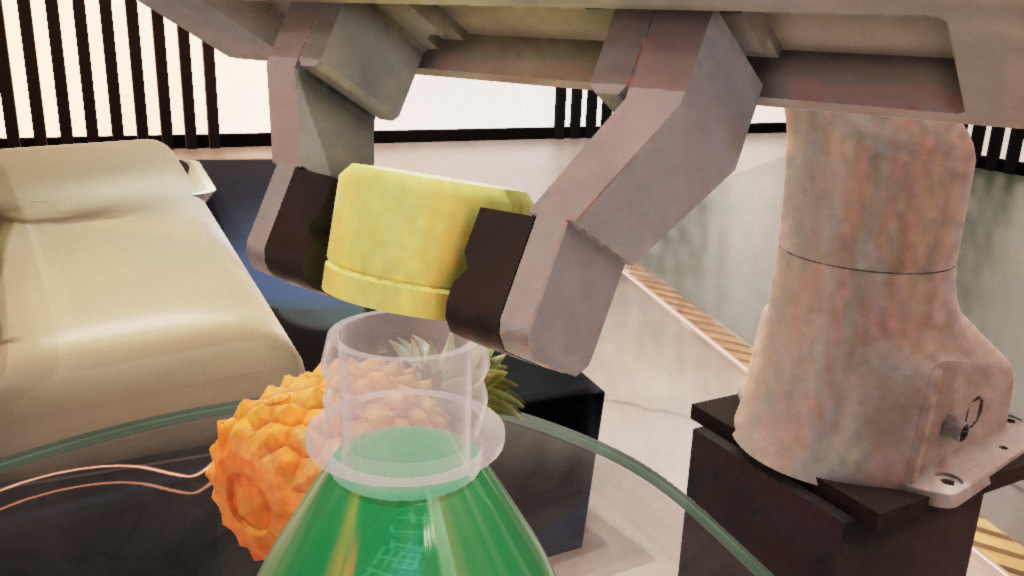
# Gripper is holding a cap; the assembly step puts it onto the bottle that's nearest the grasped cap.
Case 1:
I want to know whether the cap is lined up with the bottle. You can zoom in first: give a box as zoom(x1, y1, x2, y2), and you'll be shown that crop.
zoom(230, 50, 580, 400)
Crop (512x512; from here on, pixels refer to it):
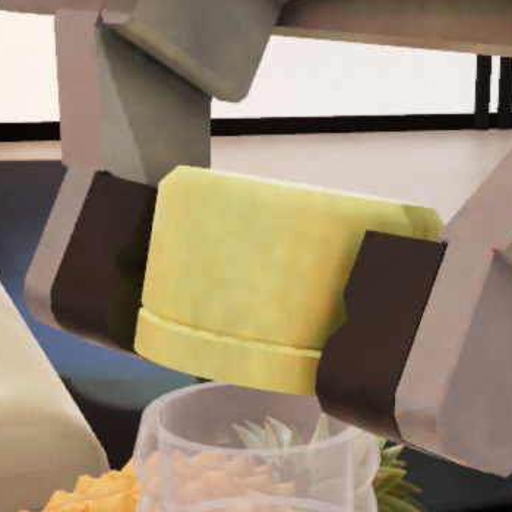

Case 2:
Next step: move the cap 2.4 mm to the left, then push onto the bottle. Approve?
No. Swing the cap's top 8° to the left and 8° nearer to the camera, pivoting on its bottom. Then make that move, and slide it straight on.
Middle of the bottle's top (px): (257, 413)
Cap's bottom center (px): (280, 365)
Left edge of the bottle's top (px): (139, 414)
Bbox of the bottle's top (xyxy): [139, 377, 373, 456]
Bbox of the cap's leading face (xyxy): [134, 336, 422, 399]
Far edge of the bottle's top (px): (258, 377)
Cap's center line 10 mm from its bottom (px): (294, 273)
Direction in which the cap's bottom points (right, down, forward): [-0.16, 0.98, 0.13]
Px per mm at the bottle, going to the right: 9.2
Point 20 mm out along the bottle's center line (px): (257, 234)
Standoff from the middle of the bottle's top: 6.2 mm
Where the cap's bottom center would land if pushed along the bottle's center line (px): (280, 419)
